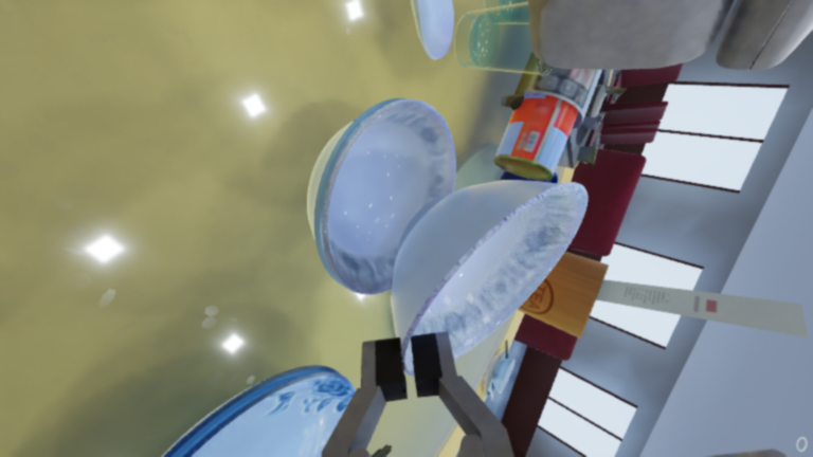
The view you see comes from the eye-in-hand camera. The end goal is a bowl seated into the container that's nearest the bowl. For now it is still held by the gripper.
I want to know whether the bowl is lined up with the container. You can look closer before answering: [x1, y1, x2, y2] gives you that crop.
[250, 20, 630, 400]
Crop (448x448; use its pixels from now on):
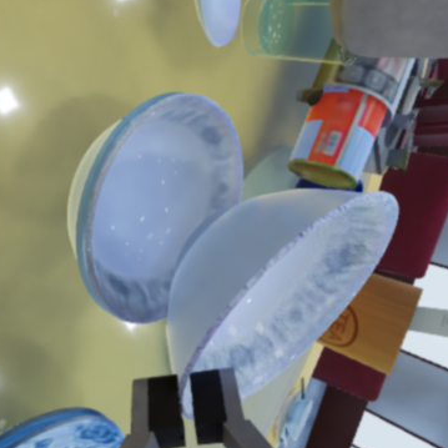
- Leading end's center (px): [218, 248]
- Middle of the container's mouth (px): [182, 217]
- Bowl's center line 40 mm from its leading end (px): [281, 306]
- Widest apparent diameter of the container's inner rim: 228 px
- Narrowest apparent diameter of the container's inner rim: 135 px
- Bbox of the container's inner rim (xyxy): [93, 100, 240, 319]
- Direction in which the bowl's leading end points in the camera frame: [-0.58, -0.59, 0.56]
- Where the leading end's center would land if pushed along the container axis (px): [180, 234]
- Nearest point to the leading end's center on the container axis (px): [222, 230]
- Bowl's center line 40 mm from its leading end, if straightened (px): [300, 278]
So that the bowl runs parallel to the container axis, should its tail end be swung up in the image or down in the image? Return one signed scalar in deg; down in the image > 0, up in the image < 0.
-19
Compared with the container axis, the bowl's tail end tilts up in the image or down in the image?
Down
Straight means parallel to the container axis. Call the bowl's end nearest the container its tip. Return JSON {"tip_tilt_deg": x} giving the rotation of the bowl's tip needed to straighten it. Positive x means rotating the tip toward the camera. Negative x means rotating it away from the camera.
{"tip_tilt_deg": 5}
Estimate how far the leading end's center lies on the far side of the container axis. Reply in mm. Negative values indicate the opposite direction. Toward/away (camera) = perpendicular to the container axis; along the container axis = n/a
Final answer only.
+3
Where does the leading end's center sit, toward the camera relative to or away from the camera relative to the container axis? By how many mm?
Away, 3 mm
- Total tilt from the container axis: 20°
